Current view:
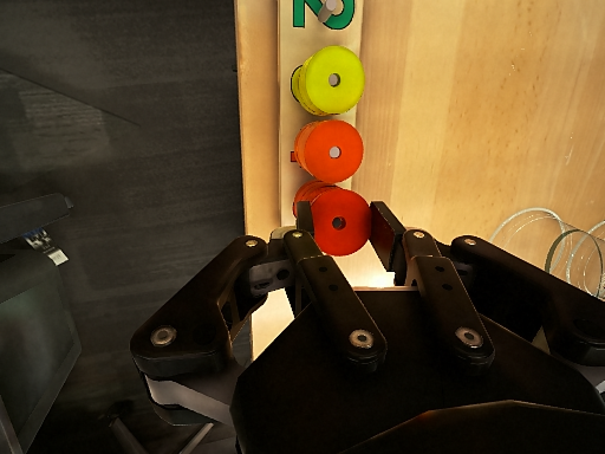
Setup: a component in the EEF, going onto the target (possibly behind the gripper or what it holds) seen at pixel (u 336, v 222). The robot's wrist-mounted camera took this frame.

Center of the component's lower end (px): (336, 221)
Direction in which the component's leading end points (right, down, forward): [-0.06, -0.10, 0.99]
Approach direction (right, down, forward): [-0.19, -0.31, 0.93]
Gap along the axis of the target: 8 mm
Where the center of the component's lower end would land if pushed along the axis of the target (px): (332, 217)
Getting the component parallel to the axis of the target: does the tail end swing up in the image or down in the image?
Down
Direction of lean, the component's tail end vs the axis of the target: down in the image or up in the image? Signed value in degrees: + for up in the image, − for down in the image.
13
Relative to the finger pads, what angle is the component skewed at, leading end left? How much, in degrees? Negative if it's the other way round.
0
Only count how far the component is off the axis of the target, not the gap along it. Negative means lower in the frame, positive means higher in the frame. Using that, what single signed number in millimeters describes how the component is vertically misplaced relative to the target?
+3 mm
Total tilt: 14°
